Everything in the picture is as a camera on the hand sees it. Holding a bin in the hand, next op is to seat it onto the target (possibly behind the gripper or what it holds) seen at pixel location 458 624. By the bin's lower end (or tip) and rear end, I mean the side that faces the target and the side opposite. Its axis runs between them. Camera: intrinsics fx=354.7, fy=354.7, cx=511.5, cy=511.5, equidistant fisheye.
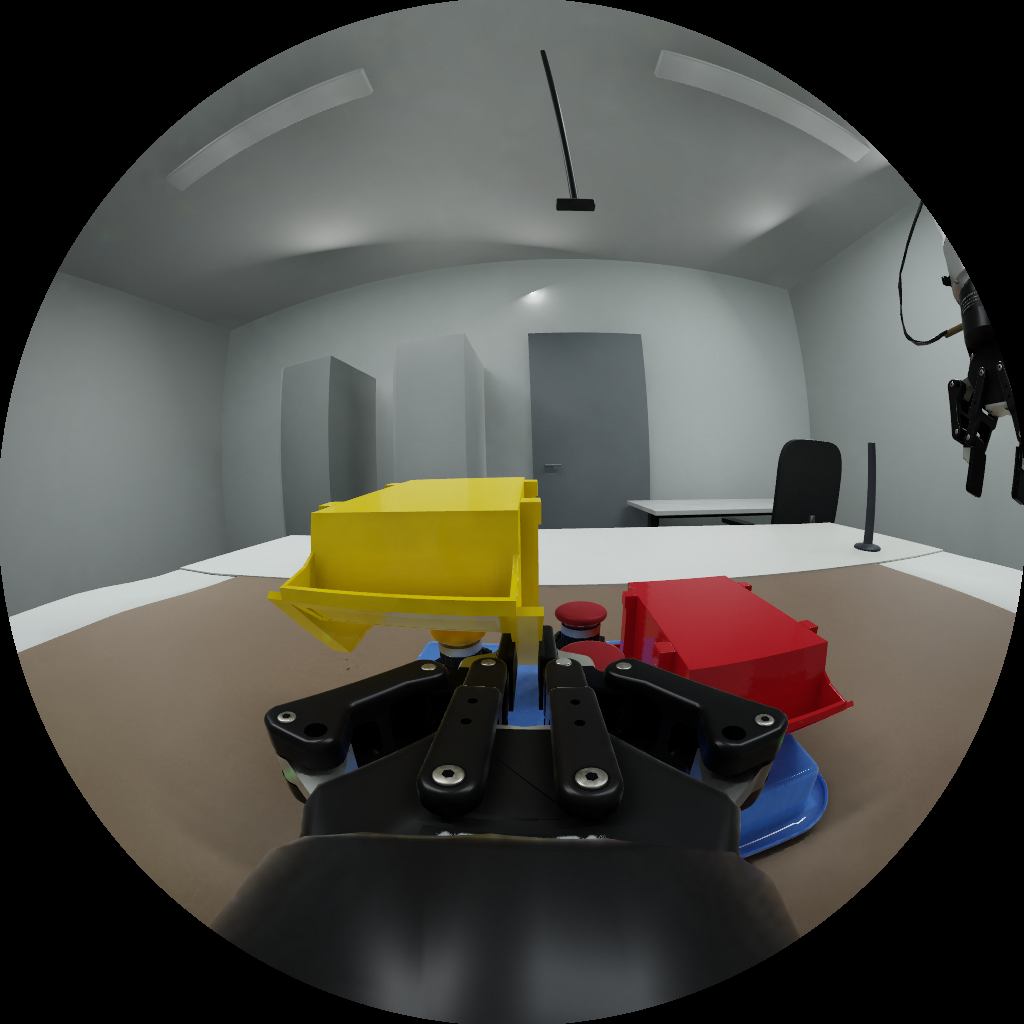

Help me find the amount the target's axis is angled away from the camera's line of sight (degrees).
66°

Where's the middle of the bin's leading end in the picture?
(455,602)

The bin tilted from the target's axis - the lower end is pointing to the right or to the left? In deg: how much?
0°

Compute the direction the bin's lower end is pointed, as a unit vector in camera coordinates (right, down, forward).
[0.02, 0.98, 0.19]

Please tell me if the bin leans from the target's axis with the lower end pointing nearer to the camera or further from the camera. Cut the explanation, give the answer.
Further

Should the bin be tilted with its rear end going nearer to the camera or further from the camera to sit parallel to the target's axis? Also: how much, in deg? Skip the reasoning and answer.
Further, 4°

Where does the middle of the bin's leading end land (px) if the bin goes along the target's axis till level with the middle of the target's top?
(457,625)

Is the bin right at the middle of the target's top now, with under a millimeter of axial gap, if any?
No

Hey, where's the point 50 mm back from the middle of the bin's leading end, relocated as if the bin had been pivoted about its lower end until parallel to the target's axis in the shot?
(450,529)

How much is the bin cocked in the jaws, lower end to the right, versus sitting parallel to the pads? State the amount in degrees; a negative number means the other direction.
0

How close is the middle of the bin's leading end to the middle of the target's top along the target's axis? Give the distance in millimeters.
17.1 mm

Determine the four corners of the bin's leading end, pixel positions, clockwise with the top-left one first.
(411,566), (536,567), (540,666), (332,651)

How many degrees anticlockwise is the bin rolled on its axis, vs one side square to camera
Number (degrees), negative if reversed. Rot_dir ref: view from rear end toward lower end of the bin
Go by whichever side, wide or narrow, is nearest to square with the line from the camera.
-14

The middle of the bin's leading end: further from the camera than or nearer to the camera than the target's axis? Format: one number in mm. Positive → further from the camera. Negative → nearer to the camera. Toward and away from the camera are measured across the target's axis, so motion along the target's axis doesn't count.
-2.4

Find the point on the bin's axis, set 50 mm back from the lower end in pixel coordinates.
(450,530)

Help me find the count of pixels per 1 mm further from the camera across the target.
0.6
